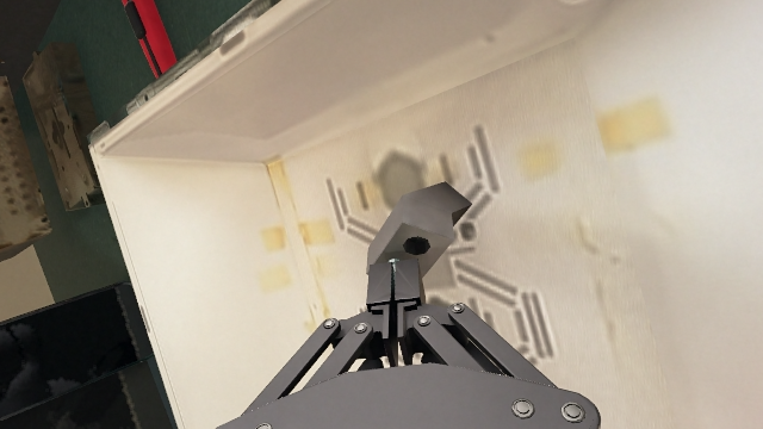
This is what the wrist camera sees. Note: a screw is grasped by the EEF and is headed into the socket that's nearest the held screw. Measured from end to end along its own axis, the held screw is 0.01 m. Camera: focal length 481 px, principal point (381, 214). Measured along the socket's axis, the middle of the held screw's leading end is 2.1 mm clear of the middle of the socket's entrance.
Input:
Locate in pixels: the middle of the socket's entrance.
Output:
(416, 246)
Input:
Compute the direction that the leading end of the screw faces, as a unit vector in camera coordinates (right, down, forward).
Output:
[-0.10, -0.74, 0.67]
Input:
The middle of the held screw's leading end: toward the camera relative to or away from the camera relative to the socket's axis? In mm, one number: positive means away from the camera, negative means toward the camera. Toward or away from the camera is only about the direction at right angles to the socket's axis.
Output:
6.0
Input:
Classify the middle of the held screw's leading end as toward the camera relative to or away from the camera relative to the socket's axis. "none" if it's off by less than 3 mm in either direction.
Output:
Away
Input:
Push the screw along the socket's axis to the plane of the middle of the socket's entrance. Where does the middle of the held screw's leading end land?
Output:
(393, 257)
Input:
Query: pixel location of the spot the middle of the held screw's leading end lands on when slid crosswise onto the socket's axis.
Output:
(416, 250)
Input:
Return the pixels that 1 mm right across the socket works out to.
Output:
2.9
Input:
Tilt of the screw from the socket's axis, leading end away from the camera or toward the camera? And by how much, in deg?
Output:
Hard to tell from this view: somewhere between 8 degrees toward and 21 degrees away. I'd look again from closer, or from another side.
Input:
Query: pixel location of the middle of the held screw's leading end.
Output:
(393, 261)
